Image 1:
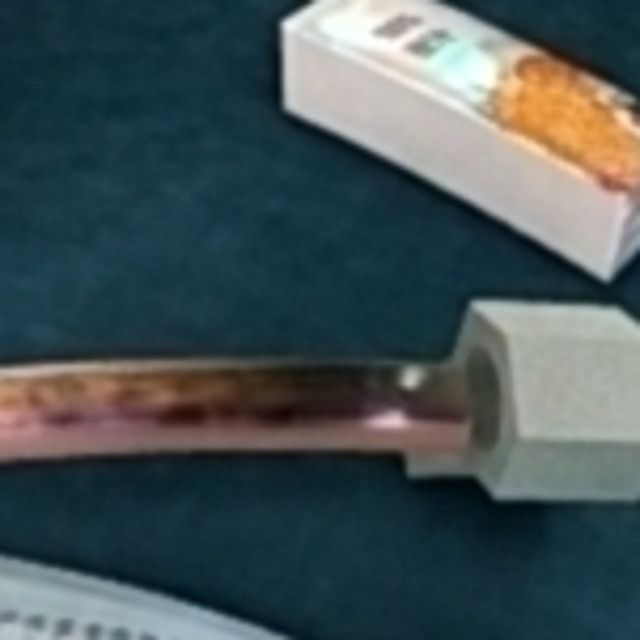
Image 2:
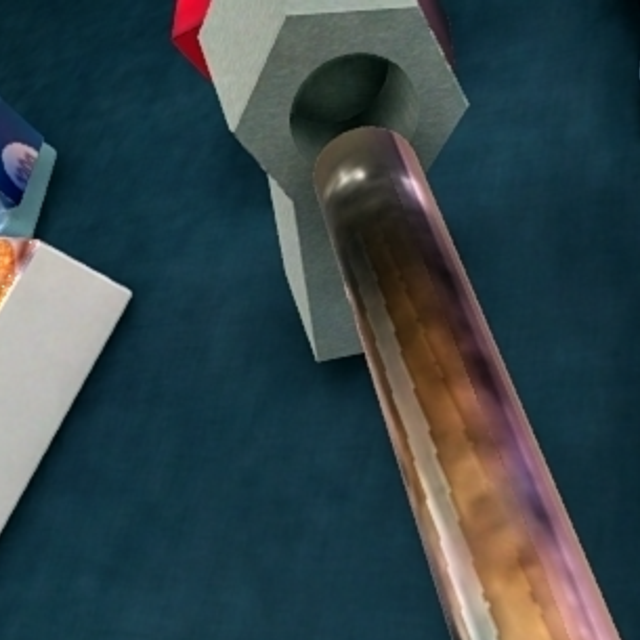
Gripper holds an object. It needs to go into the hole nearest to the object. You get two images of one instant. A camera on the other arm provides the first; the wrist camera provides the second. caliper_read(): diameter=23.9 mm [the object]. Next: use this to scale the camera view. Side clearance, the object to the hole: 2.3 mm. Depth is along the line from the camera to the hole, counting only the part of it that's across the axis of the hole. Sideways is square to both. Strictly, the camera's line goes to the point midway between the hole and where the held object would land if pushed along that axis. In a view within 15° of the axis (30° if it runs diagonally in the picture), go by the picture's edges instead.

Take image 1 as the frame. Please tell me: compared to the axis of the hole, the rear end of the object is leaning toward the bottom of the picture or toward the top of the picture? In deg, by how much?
3.3° up

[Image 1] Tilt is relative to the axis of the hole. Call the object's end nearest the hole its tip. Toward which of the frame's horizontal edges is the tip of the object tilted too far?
Toward the bottom edge

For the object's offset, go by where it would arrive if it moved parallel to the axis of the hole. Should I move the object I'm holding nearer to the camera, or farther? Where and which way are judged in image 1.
I should move it nearer.

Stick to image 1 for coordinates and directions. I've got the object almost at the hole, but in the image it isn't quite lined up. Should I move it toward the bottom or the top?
top

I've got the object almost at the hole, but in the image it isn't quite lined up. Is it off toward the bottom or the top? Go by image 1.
bottom
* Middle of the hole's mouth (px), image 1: (482, 399)
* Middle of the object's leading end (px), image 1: (460, 409)
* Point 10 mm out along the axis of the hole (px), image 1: (443, 398)
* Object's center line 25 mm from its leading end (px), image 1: (363, 405)
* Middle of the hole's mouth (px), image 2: (356, 119)
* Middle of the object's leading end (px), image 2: (365, 170)
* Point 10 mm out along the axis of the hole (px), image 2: (369, 145)
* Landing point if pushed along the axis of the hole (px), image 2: (362, 165)
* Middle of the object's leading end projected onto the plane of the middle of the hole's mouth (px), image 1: (468, 409)
